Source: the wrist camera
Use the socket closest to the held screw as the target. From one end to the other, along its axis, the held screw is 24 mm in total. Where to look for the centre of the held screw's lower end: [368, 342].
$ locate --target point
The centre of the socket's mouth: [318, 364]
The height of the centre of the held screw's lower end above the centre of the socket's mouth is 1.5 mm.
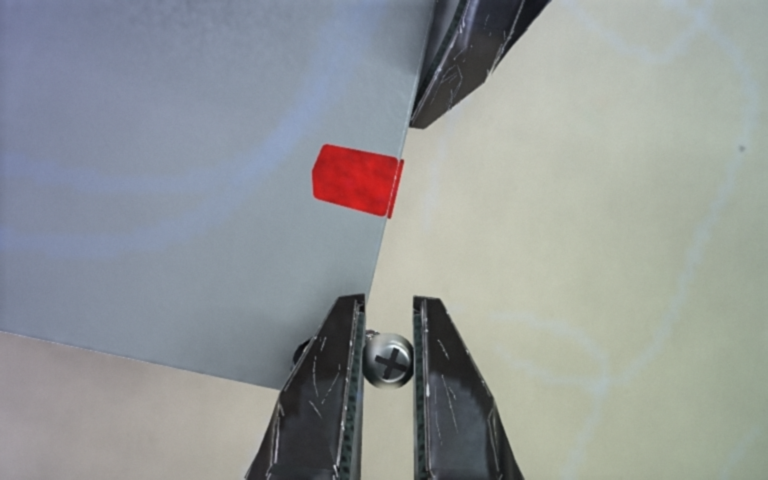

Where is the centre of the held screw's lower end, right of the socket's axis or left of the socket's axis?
Right
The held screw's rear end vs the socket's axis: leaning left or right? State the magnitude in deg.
0 deg
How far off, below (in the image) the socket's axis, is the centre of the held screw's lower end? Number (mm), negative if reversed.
-4
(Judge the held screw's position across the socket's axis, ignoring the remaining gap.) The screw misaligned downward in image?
No
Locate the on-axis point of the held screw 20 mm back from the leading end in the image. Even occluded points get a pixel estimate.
[386, 359]
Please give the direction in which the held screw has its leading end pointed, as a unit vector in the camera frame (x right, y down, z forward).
[-0.13, 0.01, 0.99]
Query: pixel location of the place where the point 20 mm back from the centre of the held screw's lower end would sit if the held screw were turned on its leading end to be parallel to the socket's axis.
[385, 360]
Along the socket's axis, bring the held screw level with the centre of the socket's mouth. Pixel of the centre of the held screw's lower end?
[367, 340]
